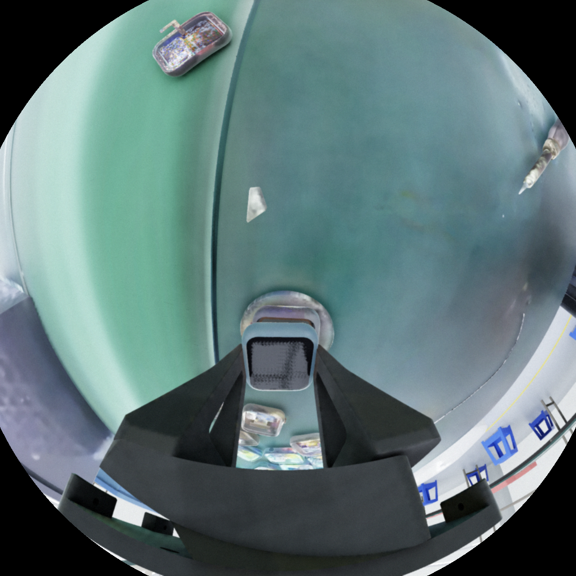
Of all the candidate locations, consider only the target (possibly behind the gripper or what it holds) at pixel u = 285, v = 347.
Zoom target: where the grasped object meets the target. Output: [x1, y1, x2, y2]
[210, 270, 360, 420]
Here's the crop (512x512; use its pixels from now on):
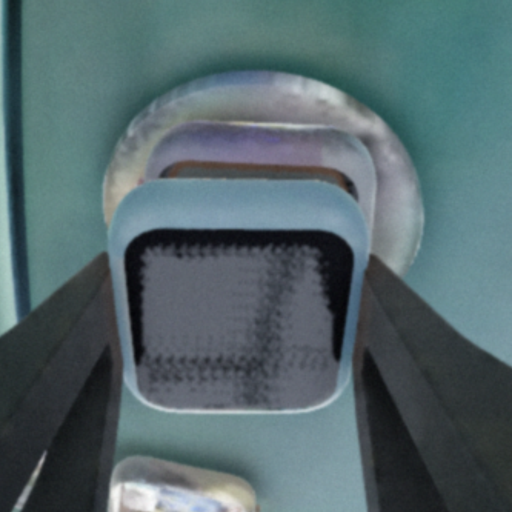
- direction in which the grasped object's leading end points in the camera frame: [-0.04, -0.42, 0.91]
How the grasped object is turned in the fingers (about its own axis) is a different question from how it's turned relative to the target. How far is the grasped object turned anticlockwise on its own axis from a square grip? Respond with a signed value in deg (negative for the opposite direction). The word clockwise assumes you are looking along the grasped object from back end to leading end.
-1.1
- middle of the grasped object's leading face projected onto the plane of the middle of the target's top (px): (242, 261)
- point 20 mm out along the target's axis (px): (241, 352)
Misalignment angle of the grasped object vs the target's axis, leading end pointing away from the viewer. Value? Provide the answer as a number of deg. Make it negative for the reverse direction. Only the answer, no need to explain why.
+1.2
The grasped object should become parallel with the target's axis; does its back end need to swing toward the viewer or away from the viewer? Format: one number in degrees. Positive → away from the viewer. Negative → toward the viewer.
+1.2
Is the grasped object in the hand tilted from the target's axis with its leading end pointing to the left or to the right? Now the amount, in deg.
left, 7.8 degrees
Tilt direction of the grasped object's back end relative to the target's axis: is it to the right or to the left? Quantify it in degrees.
right, 7.8 degrees
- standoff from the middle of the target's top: 7.0 mm
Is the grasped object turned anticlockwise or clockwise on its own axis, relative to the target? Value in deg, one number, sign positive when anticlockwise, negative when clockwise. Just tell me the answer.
-2.5
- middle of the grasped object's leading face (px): (237, 290)
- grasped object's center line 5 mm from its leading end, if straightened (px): (233, 312)
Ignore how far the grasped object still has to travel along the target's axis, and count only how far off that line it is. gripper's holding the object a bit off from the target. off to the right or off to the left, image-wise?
to the left
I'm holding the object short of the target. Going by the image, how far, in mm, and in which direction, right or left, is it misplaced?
2.3 mm, left
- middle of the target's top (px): (256, 263)
